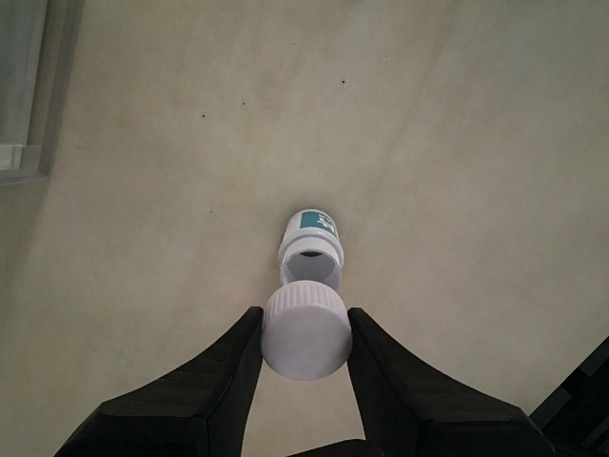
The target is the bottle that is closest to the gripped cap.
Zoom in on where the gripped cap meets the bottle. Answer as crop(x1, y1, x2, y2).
crop(220, 220, 410, 410)
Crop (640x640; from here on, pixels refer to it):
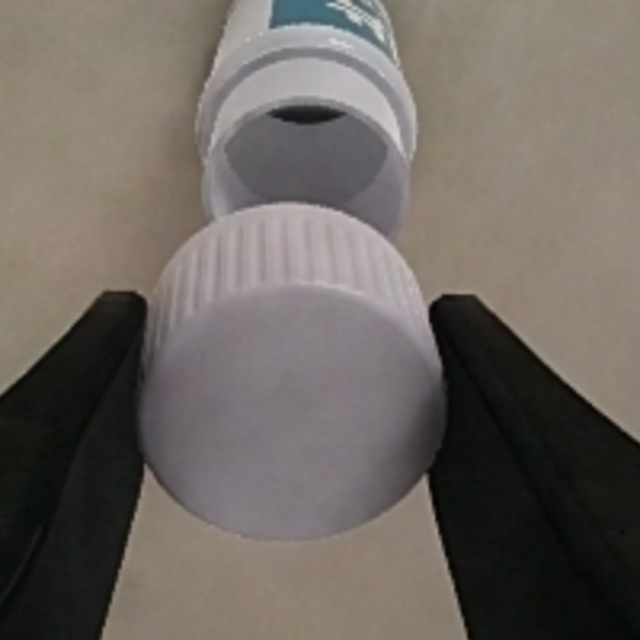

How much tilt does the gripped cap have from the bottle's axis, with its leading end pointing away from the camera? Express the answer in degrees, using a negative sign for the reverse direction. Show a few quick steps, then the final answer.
If it were straight, the gripped cap would be seen about 36° from end-on
It's seen about 34° from end-on
Its tail end leans 36 - 34 = 2° nearer to the camera, so its leading end points further from the camera
Answer: 2

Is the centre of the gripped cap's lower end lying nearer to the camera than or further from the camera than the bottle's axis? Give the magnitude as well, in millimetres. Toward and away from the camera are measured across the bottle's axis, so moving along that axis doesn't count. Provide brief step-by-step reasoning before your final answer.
Leading end at [285, 325], bottle at [305, 193]
Gap along the axis ≈ 19.6 mm
Pushed straight on, it lands at [289, 245]
Its miss has a component of 52.5 px further from the camera
Scale that way ≈ 5.97 px/mm
Offset = 52.5 / 5.97 = 8.8 mm
Answer: further, 8.8 mm
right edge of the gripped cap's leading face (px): [422, 324]
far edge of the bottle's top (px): [303, 284]
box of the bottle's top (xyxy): [202, 97, 409, 283]
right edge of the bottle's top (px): [411, 196]
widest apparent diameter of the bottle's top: 208 px
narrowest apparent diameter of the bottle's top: 186 px
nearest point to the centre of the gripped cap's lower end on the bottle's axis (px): [305, 266]
